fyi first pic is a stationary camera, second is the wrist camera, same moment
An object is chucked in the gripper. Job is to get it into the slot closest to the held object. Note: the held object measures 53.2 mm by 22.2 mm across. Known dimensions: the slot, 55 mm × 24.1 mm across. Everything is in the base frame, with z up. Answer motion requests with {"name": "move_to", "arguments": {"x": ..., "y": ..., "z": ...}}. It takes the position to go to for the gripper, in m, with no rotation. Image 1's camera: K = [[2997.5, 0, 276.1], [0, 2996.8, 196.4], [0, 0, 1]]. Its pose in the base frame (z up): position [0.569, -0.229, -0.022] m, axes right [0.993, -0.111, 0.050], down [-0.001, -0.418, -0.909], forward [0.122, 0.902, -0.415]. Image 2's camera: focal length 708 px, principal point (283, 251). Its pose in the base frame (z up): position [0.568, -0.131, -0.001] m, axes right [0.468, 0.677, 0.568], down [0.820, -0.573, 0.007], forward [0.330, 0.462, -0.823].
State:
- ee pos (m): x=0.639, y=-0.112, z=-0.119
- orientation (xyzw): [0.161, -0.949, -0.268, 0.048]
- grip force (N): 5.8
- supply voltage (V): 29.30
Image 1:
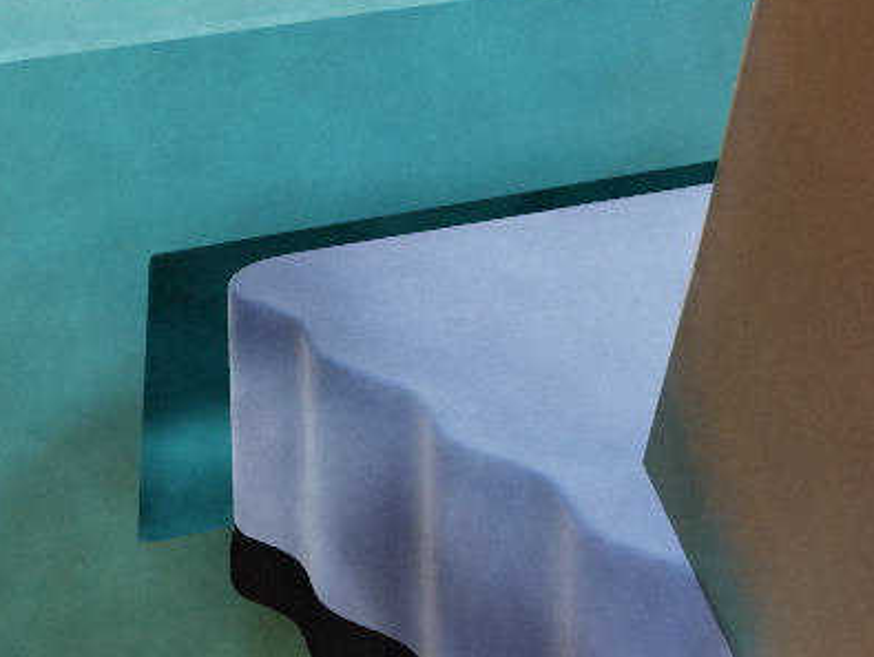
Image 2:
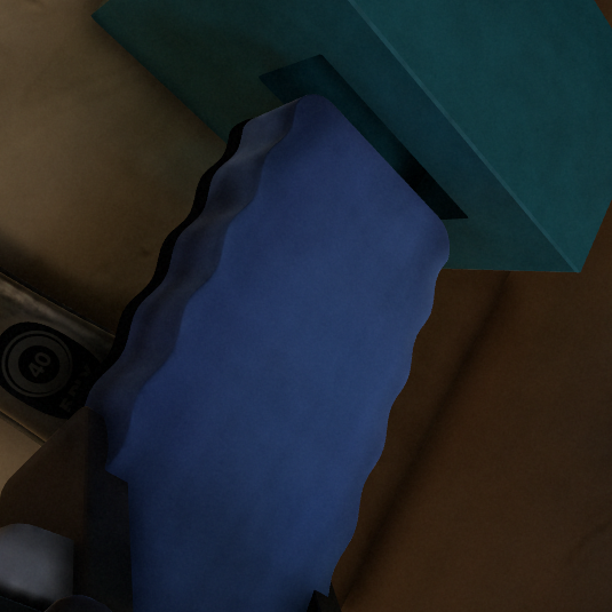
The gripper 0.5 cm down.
{"name": "move_to", "arguments": {"x": 0.639, "y": -0.112, "z": -0.124}}
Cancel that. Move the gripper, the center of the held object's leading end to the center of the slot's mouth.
{"name": "move_to", "arguments": {"x": 0.638, "y": -0.103, "z": -0.122}}
